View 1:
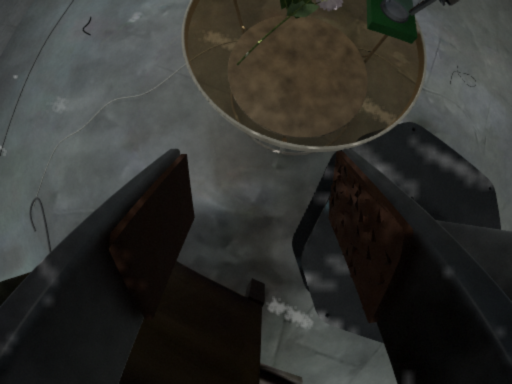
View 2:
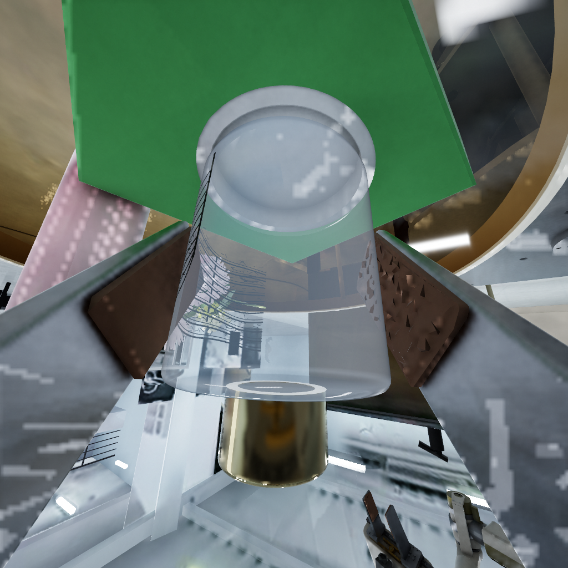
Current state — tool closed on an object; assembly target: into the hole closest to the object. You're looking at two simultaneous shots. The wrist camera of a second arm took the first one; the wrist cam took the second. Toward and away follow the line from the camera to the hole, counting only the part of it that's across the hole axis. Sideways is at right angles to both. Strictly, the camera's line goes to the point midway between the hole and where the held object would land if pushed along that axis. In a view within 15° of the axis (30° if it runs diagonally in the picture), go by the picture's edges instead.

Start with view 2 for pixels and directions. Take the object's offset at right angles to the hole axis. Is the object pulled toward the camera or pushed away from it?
pulled

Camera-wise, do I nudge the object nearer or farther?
farther

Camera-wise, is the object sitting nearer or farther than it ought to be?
nearer
